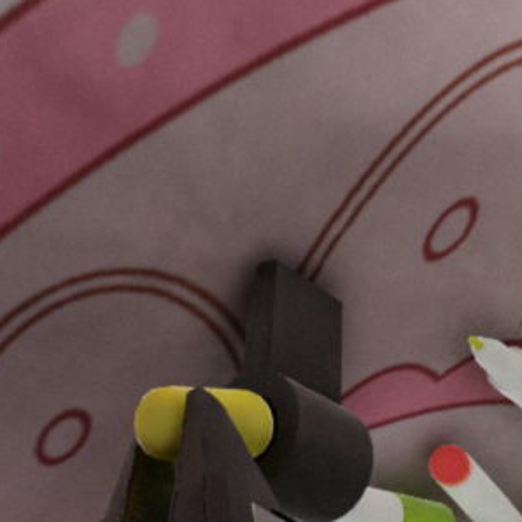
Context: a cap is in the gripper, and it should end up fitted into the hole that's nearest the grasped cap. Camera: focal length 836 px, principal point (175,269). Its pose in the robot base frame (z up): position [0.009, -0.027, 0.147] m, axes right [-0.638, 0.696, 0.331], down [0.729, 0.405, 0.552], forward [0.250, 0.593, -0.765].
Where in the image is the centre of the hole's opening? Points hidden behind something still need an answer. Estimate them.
(247,430)
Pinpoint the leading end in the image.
(244,424)
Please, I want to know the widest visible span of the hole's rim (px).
77
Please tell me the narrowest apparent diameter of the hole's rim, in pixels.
54
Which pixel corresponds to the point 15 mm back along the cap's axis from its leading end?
(201,423)
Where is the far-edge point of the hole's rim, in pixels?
(223,418)
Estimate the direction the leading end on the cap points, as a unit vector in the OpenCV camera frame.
[0.63, 0.15, 0.76]
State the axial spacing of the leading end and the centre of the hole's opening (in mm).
5.9
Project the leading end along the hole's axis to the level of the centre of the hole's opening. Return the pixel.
(262,432)
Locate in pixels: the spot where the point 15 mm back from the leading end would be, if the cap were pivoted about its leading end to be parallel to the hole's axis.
(196,402)
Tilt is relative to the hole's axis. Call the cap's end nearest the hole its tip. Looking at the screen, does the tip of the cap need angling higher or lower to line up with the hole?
Lower
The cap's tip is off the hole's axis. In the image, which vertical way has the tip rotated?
Up
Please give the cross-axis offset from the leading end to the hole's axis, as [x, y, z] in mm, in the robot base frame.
[2.7, 0.0, -3.5]
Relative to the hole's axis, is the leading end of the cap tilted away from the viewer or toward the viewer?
away
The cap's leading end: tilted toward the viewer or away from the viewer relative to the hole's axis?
away
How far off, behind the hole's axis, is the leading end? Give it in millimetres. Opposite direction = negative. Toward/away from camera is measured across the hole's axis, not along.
-4.4
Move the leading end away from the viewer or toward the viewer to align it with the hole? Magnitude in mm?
4.4 mm away
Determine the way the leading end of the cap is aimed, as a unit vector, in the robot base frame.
[-0.10, 0.95, -0.29]
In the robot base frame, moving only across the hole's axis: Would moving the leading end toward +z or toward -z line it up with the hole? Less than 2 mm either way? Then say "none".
-z
